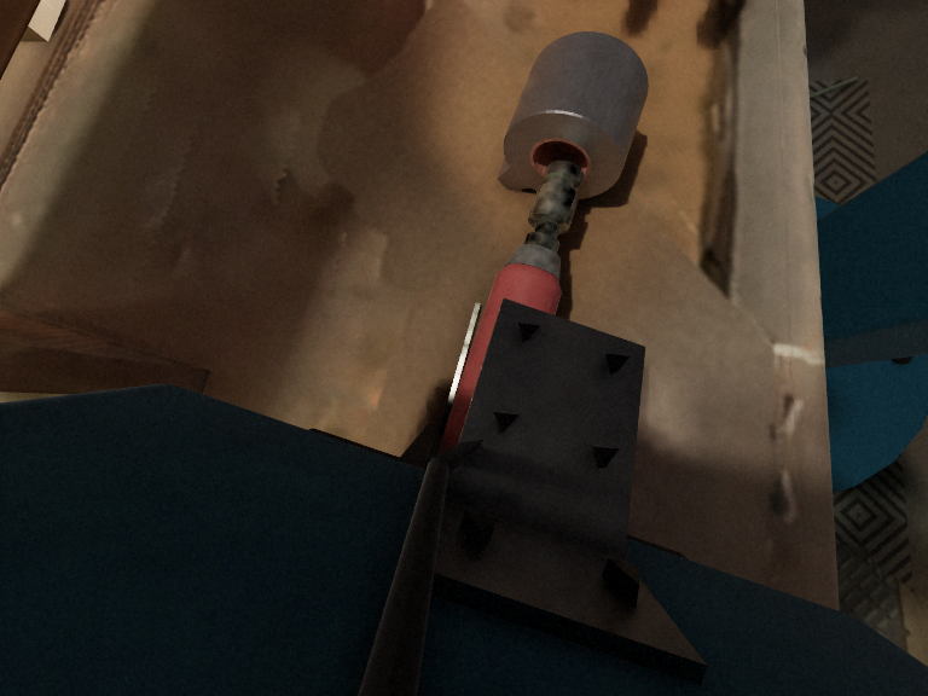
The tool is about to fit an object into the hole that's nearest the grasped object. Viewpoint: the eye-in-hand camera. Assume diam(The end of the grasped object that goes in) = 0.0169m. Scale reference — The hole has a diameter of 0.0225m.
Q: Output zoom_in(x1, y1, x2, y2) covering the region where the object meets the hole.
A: zoom_in(480, 100, 690, 310)
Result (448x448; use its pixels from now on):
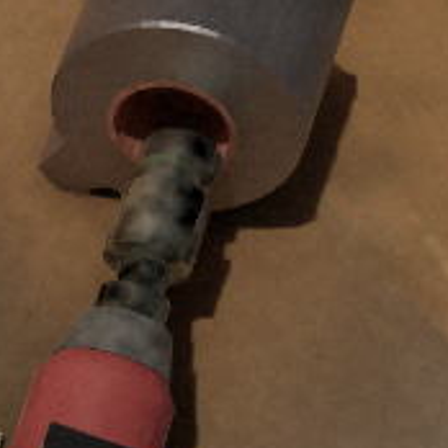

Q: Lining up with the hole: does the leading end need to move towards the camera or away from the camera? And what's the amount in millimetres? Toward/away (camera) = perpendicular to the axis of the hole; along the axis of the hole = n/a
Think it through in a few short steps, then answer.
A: Leading end at (183, 148), hole at (170, 132)
Gap along the axis ≈ 1.8 mm
Pushed straight in, it lands at (186, 140)
Its miss has a component of 3.1 px away from the camera
Scale that way ≈ 3.6 px/mm
Offset = 3.1 / 3.6 = 0.9 mm
Answer: Towards, 0.9 mm

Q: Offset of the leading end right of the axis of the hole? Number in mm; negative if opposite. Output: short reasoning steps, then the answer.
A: Leading end at (183, 148), hole at (170, 132)
Gap along the axis ≈ 1.8 mm
Pushed straight in, it lands at (186, 140)
Its miss has a component of 18.0 px right
Scale that way ≈ 5.23 px/mm
Offset = 18.0 / 5.23 = 3.4 mm
Answer: 3.4

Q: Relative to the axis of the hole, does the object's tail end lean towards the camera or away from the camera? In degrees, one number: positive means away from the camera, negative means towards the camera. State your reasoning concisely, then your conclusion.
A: Leading end at (183, 148)
50 mm back along its center line: (103, 392)
If it were straight, that would be at (98, 384)
The difference has a component of 6.3 px away from the camera
At about 1.87 px/mm, that's 6.3 / 1.87 = 3.4 mm
Its tail end leans asin(3.4 / 50) = 4° that way, so its leading end points towards the camera
Answer: 4

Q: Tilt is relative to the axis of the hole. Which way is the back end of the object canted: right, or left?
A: It's canted right.

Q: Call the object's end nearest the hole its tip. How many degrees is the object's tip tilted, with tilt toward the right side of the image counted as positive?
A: -2°

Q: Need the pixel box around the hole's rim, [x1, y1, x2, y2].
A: [113, 87, 229, 171]

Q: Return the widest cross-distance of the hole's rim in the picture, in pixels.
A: 118 px

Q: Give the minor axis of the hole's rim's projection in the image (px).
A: 81 px

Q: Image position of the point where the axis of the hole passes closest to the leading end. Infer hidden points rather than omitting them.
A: (167, 140)
